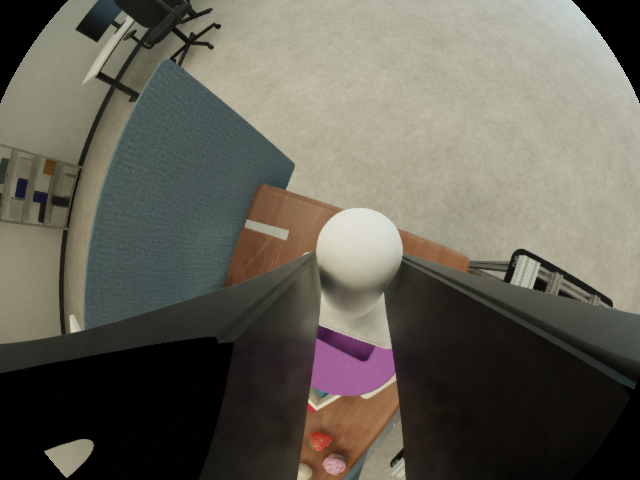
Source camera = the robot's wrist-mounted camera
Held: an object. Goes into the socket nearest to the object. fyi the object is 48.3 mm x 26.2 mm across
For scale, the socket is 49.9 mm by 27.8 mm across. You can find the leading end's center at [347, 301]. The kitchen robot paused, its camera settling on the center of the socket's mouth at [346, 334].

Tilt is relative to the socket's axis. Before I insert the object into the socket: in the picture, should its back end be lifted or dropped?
Lifted
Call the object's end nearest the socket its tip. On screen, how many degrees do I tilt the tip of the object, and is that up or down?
8.5°, down
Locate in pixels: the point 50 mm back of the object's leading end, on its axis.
[361, 239]
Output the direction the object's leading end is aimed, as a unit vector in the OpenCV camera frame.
[0.04, 0.50, 0.87]
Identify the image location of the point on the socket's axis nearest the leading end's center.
[316, 276]
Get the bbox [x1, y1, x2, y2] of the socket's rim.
[311, 307, 382, 363]
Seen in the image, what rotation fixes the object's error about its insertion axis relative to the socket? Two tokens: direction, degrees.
clockwise 8.2
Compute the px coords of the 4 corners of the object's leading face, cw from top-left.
[305, 255], [411, 292], [393, 352], [279, 308]
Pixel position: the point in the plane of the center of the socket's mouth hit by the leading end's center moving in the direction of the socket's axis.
[364, 349]
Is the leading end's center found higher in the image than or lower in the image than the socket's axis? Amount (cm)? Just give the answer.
lower, 1.36 cm
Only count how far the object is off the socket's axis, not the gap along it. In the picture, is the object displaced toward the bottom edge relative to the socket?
Yes
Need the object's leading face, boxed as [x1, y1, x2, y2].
[279, 255, 411, 352]
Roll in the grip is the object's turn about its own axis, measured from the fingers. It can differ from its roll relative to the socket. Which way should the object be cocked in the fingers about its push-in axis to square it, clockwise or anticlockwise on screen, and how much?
anticlockwise, 20.7°
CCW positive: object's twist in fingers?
-20.7°
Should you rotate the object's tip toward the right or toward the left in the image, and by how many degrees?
Toward the right, 10.8°
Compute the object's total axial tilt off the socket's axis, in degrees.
13.8°
